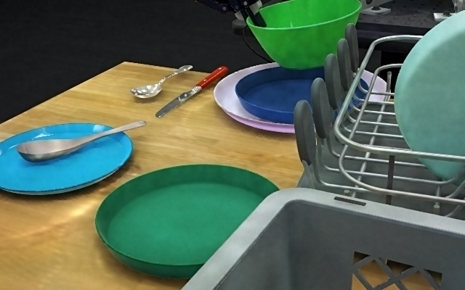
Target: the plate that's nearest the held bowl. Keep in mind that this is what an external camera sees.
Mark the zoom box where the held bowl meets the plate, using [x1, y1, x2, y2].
[180, 0, 440, 260]
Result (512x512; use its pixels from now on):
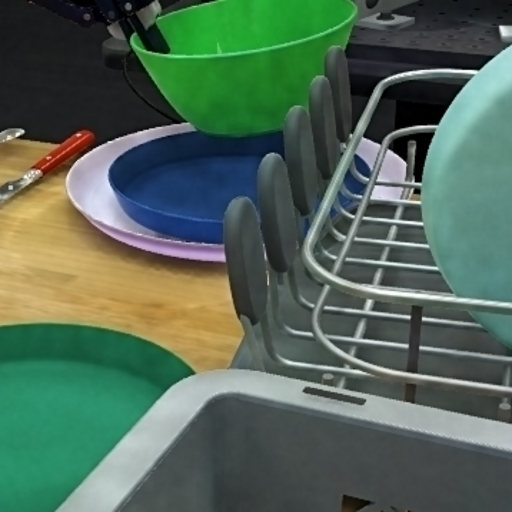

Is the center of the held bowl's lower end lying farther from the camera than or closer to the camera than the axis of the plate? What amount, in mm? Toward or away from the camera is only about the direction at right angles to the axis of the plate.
Unclear from this view: somewhere between 24 mm farther and 37 mm farther. I'd look again from closer, or from another side.

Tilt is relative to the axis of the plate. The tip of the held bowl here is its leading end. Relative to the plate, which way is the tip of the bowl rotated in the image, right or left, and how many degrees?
Right, 7 degrees

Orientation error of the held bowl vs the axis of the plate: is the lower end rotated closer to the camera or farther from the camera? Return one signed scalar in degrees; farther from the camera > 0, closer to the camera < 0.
0

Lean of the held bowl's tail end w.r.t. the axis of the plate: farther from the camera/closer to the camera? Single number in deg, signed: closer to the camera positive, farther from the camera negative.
0

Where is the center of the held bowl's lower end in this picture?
[253, 116]

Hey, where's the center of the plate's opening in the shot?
[238, 171]

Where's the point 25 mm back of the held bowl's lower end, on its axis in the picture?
[249, 83]

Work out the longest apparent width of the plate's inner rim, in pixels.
258

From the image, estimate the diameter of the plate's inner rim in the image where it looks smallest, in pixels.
91

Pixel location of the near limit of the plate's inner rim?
[237, 221]

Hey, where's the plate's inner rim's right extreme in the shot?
[369, 171]

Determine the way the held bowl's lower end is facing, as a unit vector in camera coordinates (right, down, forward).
[0.16, 0.90, 0.41]

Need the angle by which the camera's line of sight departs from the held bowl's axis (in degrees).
72

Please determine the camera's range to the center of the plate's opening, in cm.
90.8 cm

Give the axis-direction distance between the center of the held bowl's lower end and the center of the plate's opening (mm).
30
